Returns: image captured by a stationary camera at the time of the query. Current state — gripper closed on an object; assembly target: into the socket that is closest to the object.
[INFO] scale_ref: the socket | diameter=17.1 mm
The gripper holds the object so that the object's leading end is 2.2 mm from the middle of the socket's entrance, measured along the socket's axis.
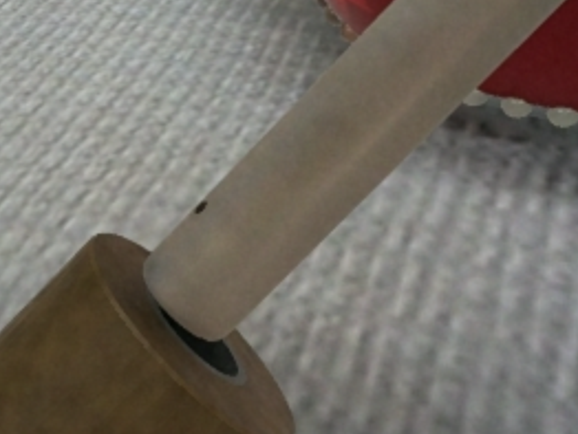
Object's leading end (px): (175, 307)
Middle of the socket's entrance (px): (196, 331)
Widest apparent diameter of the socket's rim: 117 px
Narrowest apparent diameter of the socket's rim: 31 px
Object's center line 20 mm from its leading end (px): (276, 205)
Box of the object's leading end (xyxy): [136, 269, 214, 347]
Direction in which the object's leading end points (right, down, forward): [-0.69, 0.71, 0.15]
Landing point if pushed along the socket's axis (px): (165, 317)
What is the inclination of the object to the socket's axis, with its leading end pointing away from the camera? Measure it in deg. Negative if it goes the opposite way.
0
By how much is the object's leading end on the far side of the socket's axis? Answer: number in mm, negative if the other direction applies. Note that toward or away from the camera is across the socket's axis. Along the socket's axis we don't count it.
-6.9
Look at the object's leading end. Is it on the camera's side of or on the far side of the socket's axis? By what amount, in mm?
6.9 mm to the camera's side
